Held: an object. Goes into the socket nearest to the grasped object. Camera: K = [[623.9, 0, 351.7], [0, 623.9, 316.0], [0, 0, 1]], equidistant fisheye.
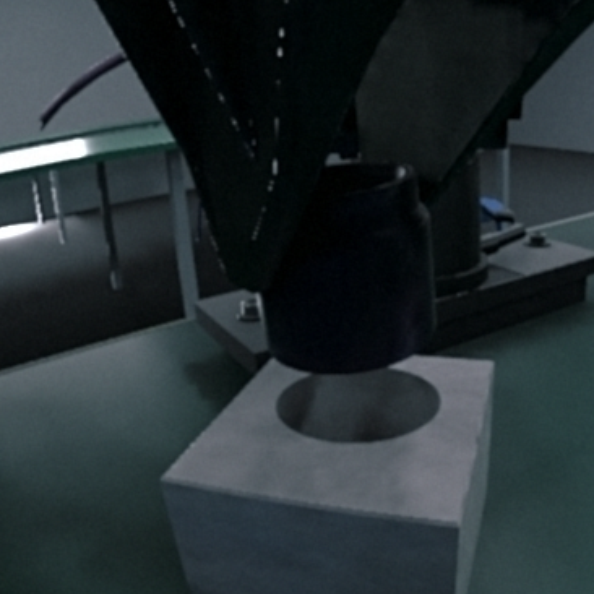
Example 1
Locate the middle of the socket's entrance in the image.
[358, 400]
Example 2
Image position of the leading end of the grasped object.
[351, 335]
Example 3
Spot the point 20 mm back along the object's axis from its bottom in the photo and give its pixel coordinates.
[339, 251]
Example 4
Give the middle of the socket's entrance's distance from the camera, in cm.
15.4 cm
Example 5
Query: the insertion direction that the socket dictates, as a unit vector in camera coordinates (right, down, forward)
[0.05, 0.93, 0.36]
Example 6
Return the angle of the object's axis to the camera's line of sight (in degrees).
63.5
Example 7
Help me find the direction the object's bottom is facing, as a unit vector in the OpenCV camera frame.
[0.12, 0.90, 0.42]
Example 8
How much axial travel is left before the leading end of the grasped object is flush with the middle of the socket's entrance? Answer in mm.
19.6 mm
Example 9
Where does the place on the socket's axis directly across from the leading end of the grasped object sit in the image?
[353, 326]
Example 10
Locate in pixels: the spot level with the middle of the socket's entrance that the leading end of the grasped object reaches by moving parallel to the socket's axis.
[355, 411]
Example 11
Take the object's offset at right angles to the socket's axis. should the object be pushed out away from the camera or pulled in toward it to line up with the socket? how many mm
pushed out away from the camera, 5.2 mm
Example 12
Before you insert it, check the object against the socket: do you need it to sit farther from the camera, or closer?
Farther
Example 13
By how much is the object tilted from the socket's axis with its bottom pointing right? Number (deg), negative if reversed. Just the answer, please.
+4.2
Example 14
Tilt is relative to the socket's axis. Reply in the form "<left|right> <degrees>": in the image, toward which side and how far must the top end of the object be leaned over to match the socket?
right 4.2
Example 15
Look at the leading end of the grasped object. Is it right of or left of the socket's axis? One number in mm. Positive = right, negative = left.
-0.7
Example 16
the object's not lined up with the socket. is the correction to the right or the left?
to the right
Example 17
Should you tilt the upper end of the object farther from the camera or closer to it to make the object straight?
farther
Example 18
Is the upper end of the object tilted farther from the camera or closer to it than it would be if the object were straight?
closer
